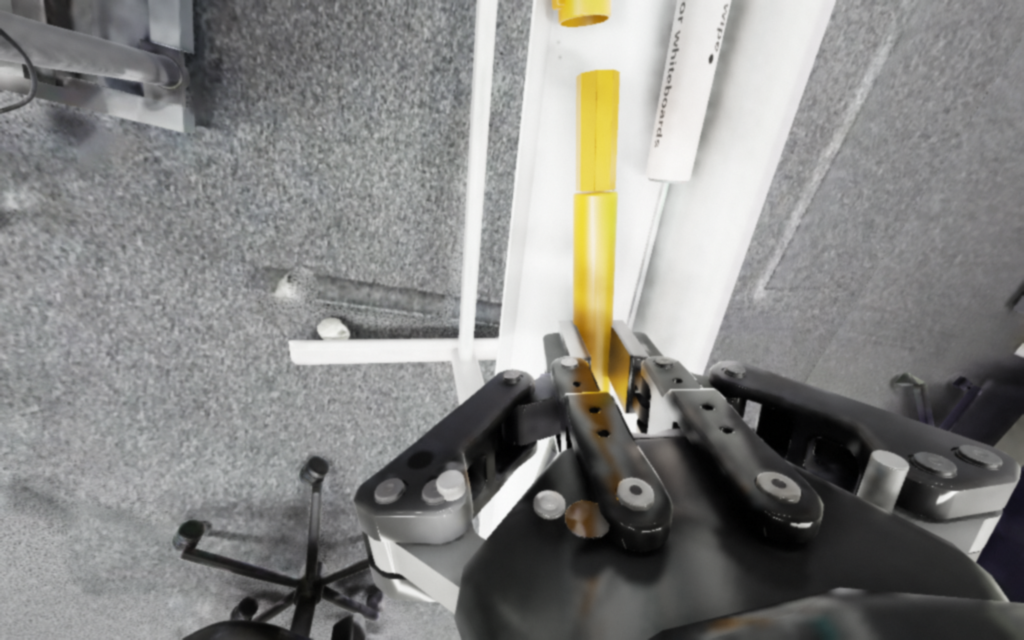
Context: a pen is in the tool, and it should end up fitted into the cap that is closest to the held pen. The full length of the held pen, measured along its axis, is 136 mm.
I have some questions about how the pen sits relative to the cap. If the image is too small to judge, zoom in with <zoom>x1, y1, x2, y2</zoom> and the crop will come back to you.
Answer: <zoom>480, 0, 720, 240</zoom>
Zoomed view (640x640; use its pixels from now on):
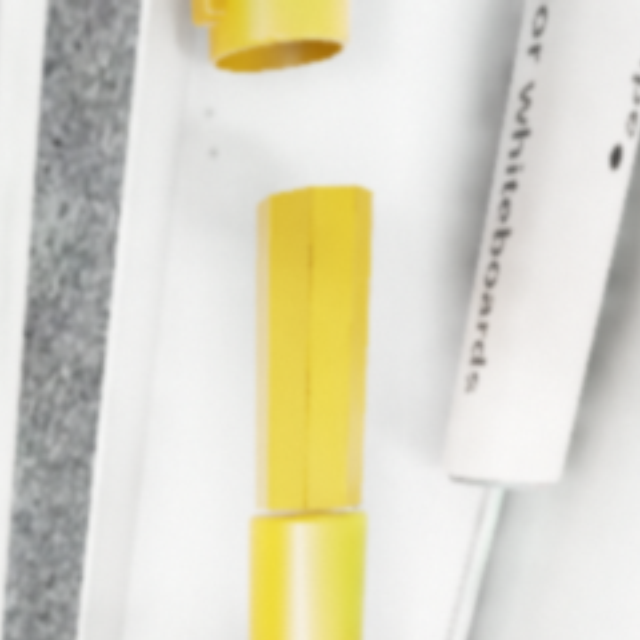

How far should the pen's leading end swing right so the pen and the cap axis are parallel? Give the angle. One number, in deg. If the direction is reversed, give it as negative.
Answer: -1

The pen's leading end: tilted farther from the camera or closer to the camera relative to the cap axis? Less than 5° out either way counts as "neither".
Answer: farther

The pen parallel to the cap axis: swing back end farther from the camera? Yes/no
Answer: yes

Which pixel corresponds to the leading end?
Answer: (314, 198)

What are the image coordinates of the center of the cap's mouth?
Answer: (278, 56)

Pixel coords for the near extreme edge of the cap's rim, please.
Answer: (277, 42)

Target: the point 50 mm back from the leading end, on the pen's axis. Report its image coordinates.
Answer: (305, 617)

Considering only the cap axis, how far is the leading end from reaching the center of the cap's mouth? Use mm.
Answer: 14.7 mm

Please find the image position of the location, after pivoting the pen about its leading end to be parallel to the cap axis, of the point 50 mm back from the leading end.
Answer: (308, 609)

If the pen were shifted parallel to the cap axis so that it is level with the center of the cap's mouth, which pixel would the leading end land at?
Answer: (316, 48)
